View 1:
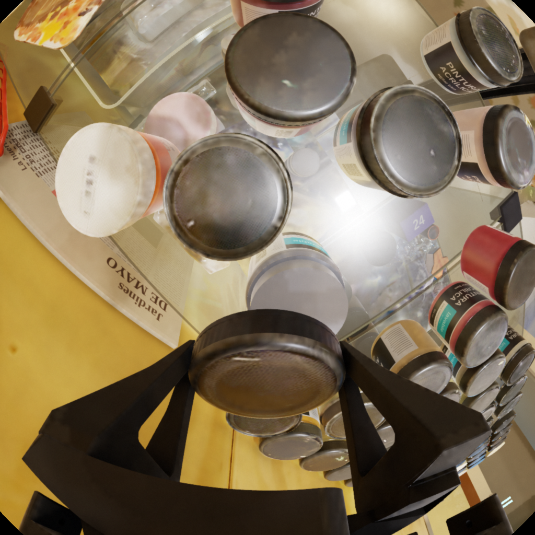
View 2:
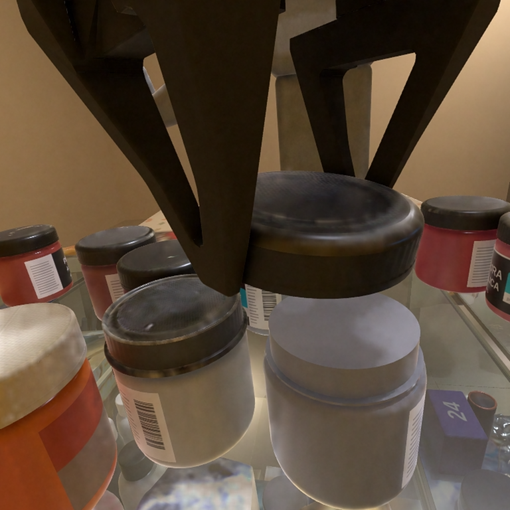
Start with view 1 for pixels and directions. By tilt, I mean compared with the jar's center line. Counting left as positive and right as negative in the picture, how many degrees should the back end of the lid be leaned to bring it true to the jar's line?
-2°

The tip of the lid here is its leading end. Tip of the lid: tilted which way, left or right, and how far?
2° to the right

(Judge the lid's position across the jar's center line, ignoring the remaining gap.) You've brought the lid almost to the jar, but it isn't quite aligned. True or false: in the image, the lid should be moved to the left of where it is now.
False

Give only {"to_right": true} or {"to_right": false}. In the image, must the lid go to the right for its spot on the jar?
{"to_right": true}

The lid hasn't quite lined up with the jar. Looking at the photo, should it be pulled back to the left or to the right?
It should be pulled back to the right.

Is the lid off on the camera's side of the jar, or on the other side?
the camera's side

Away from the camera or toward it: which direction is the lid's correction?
Away from the camera.

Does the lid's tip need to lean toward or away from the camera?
It needs to lean away from the camera.

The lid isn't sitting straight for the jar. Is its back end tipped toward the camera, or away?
Away
